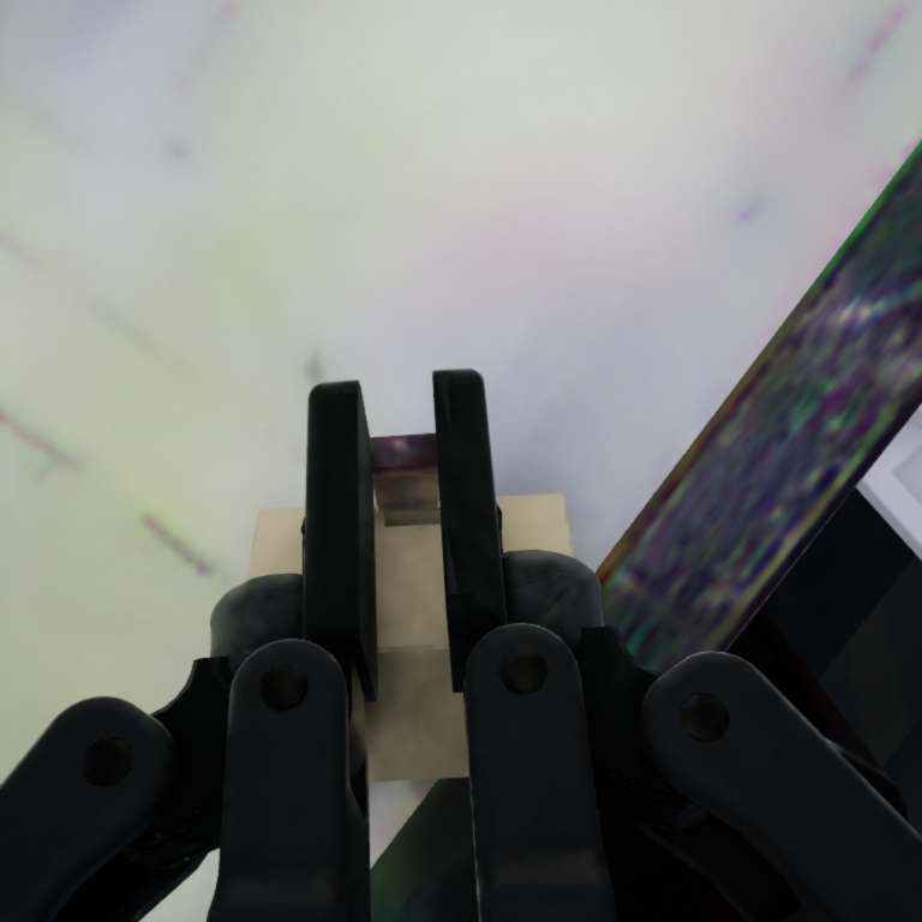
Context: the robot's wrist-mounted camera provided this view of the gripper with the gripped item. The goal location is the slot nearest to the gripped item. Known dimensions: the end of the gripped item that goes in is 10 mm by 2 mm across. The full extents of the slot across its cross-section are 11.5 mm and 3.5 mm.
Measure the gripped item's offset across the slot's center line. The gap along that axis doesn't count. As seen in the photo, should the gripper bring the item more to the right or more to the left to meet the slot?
It should bring it more to the right.
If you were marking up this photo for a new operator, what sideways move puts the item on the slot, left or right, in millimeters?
Right, 1.6 mm
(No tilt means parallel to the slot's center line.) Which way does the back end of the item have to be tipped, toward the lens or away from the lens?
Away from the lens
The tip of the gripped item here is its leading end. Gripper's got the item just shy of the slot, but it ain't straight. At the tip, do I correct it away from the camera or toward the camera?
Toward
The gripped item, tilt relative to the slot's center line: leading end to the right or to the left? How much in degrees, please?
0 deg
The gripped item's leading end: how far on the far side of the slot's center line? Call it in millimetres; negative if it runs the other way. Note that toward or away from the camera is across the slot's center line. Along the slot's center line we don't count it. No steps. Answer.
2.2
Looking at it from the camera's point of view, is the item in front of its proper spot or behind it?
behind
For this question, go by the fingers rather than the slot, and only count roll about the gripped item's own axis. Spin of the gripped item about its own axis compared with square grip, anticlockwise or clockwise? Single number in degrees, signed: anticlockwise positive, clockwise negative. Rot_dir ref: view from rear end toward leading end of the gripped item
1
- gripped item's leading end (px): (408, 506)
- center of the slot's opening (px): (419, 517)
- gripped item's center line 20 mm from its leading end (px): (403, 446)
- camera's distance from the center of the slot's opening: 16.3 cm
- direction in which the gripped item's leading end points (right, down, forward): [-0.01, 0.47, 0.88]
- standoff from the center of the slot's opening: 0.8 mm
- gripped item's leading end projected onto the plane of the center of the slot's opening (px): (408, 509)
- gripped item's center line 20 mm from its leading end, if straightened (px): (398, 404)
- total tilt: 24 deg
